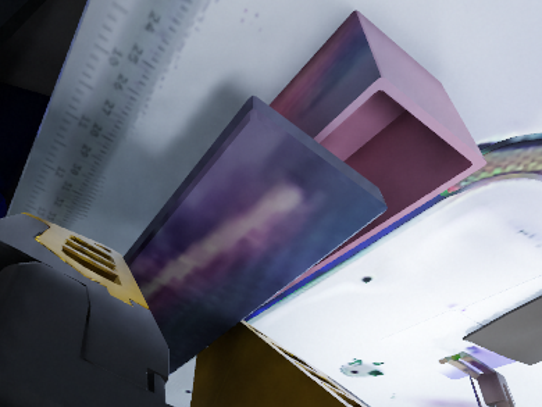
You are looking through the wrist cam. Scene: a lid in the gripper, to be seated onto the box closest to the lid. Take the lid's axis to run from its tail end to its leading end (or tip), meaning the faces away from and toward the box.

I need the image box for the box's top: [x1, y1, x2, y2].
[144, 72, 491, 330]
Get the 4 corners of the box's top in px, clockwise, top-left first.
(144, 293), (381, 72), (491, 163), (222, 330)
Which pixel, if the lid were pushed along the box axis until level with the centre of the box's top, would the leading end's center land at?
(193, 249)
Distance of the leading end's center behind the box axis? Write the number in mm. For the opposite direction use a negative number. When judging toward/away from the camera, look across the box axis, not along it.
4
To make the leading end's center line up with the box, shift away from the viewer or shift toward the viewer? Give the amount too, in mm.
toward, 4 mm
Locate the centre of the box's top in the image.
(275, 244)
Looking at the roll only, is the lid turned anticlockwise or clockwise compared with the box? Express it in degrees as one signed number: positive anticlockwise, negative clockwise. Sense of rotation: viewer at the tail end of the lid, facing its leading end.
0
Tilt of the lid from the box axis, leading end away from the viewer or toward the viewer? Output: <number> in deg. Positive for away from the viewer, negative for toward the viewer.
8
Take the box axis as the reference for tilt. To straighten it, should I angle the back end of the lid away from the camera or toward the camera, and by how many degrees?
Away from the camera, 8 degrees
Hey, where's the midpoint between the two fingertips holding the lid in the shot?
(161, 301)
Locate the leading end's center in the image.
(189, 274)
